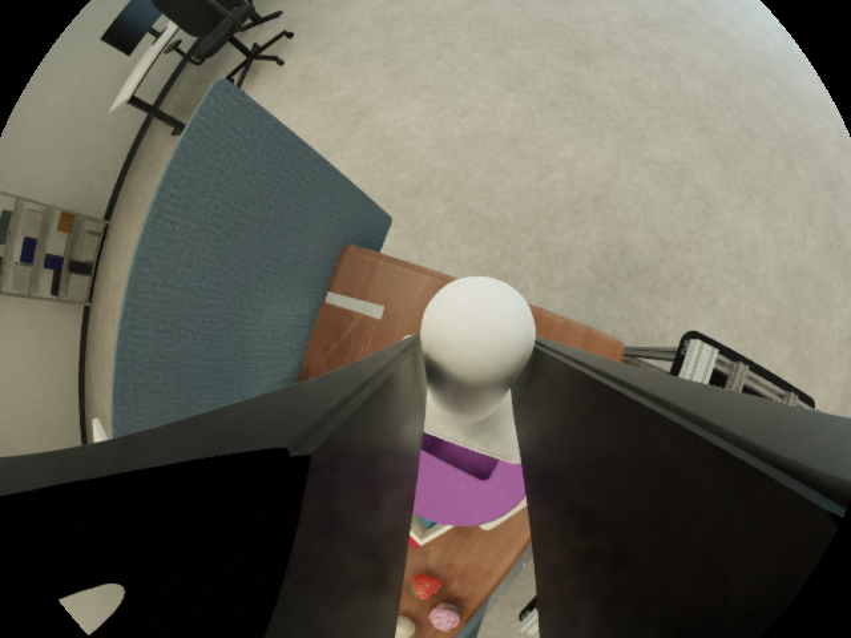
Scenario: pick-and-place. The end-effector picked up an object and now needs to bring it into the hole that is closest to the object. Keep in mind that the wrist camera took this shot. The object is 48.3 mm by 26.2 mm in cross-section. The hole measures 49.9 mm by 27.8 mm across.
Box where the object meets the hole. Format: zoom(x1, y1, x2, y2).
zoom(310, 170, 690, 550)
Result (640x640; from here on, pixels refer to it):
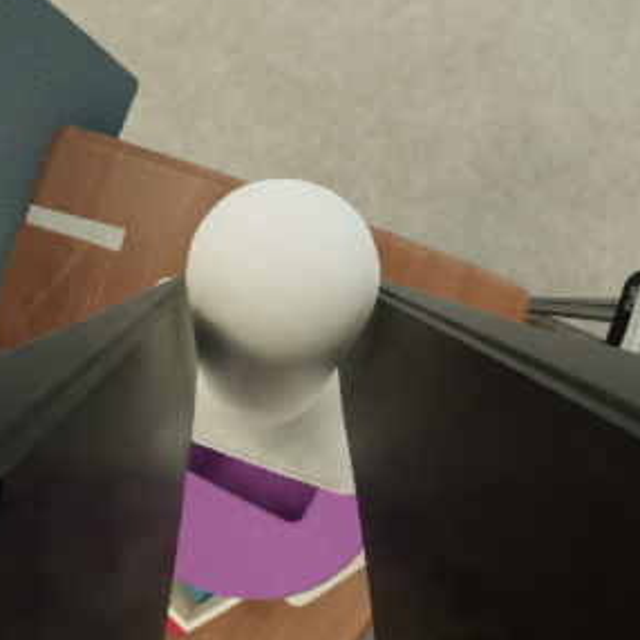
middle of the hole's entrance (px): (253, 461)
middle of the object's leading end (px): (256, 389)
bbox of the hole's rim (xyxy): [174, 400, 335, 527]
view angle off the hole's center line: 17°
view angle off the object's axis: 15°
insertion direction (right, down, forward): [0.23, 0.60, 0.76]

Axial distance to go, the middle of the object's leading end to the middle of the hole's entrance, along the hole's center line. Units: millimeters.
Can't tell exactly from this far: probably 92 to 112 mm. A closer look would settle it.
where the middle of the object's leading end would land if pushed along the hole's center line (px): (293, 494)

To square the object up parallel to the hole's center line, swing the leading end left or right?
right

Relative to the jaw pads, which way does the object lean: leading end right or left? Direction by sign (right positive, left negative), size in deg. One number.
-2

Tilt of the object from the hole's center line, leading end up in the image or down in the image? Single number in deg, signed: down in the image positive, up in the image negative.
-8

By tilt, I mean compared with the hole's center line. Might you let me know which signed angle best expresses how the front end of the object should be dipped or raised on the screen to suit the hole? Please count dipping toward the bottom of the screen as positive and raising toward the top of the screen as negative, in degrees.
+8°

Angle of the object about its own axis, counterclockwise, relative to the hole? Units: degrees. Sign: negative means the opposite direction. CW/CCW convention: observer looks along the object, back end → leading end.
8

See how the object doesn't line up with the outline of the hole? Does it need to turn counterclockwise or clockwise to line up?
clockwise

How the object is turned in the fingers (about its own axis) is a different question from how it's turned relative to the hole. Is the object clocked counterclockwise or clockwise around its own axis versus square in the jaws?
clockwise

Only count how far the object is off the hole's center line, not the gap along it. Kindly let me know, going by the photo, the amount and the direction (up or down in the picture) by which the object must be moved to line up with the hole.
Up, 13.6 mm
